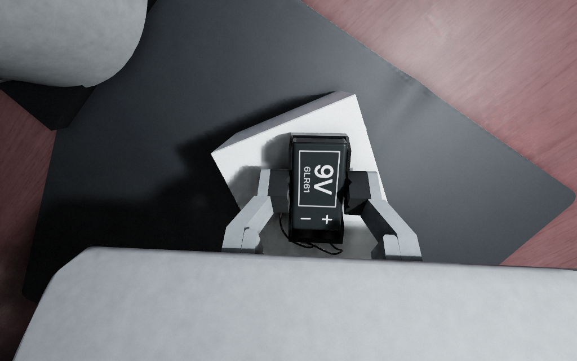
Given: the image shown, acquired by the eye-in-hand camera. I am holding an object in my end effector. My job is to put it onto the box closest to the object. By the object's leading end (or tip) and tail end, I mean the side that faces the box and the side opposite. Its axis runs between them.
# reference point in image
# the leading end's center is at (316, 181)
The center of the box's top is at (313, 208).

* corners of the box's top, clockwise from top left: (209, 153), (356, 93), (404, 257), (282, 290)
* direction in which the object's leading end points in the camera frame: [0.07, -0.36, 0.93]
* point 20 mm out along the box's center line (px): (314, 226)
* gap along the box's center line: 1.9 mm
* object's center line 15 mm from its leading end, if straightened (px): (317, 192)
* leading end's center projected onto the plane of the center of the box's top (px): (316, 179)
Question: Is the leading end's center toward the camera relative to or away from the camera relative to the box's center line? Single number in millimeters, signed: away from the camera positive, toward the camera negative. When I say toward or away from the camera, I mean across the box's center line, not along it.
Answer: -18.4
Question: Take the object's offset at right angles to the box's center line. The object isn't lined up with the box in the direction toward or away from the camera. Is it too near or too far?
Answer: Too near
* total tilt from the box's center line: 1°
